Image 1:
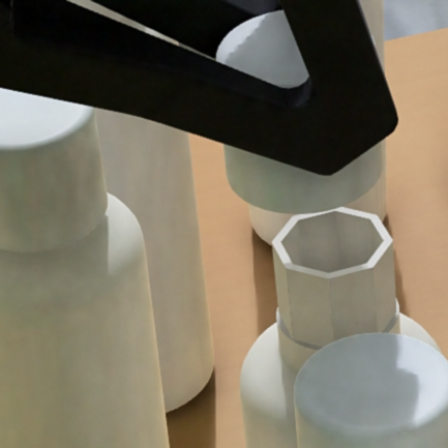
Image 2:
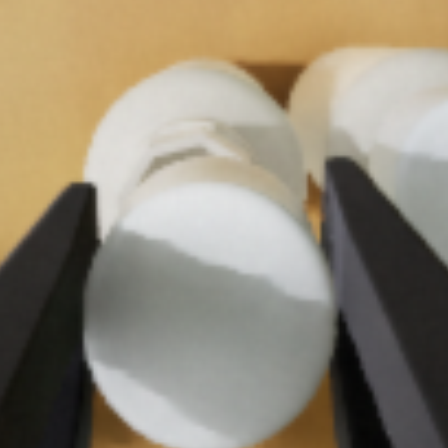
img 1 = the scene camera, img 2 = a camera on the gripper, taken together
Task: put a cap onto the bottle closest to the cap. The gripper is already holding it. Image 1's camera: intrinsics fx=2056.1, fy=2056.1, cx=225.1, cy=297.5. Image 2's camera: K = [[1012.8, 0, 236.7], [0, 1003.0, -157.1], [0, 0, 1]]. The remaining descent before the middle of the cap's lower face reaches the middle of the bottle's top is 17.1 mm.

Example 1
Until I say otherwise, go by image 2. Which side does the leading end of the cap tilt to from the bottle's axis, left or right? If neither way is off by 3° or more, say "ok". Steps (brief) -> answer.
Leading end at (212, 266)
20 mm back along its center line: (209, 309)
If it were straight, that would be at (210, 310)
The difference has a component of 0.8 px left
At about 10.27 px/mm, that's 0.8 / 10.27 = 0.1 mm
Its back end leans asin(0.1 / 20) = 0° that way
Answer: ok
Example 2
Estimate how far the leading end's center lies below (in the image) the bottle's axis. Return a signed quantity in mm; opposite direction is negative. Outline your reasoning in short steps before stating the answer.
Leading end at (212, 266), bottle at (190, 210)
Gap along the axis ≈ 17.1 mm
Pushed straight on, it lands at (212, 238)
Its miss has a component of 28.4 px down in the image
Scale that way ≈ 7.82 px/mm
Offset = 28.4 / 7.82 = 3.6 mm
Answer: 3.6
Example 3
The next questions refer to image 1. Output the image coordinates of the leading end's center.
(304, 169)
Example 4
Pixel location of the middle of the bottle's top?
(332, 241)
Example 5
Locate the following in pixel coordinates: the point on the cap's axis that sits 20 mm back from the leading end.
(296, 62)
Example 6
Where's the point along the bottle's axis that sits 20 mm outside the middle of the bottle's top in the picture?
(324, 141)
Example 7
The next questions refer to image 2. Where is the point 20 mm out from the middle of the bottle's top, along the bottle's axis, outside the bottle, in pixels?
(186, 238)
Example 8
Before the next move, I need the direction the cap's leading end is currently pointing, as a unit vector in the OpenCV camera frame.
[-0.01, 0.20, 0.98]
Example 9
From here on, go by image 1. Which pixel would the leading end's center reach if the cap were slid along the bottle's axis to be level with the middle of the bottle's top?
(311, 254)
